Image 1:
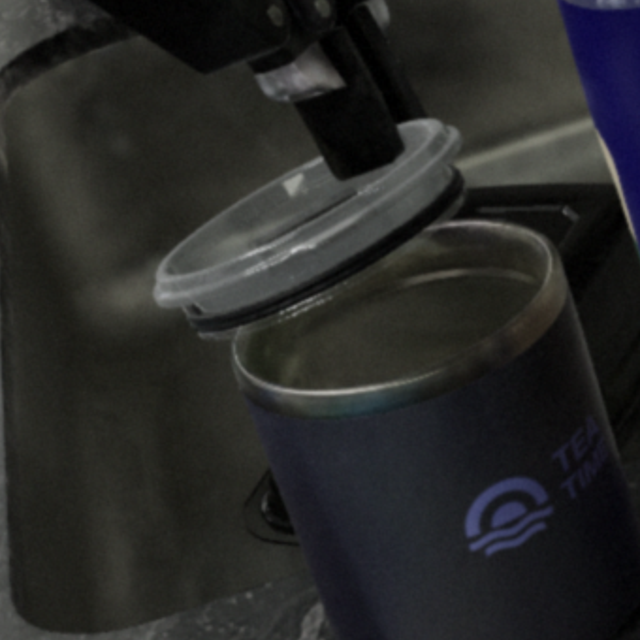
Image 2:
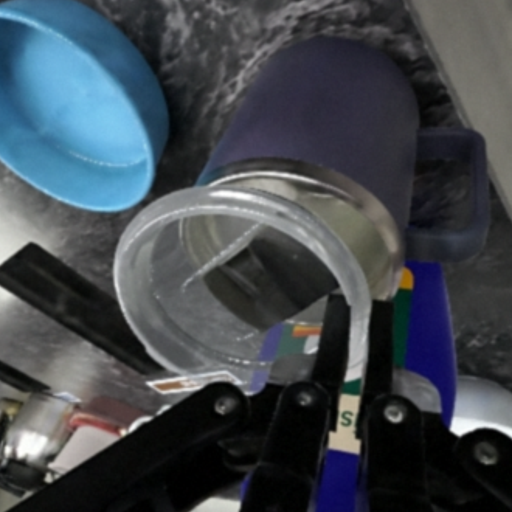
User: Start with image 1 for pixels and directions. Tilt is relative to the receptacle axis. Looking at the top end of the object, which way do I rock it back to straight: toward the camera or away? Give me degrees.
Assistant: Toward the camera, 13°
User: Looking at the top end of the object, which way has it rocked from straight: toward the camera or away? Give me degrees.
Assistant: Away from the camera, 13°
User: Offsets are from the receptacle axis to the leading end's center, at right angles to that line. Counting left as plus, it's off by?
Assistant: 11.3 mm
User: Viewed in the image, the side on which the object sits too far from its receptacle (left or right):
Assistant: Left
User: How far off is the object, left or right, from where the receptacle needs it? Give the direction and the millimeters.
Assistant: 11.3 mm left
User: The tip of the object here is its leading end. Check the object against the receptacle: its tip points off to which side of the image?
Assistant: Right
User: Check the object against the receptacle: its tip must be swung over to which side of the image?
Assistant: Left
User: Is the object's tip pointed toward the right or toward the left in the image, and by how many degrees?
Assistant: Toward the right, 10°
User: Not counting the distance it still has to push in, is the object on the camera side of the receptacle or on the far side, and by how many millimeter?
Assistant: On the camera side, 3.1 mm.
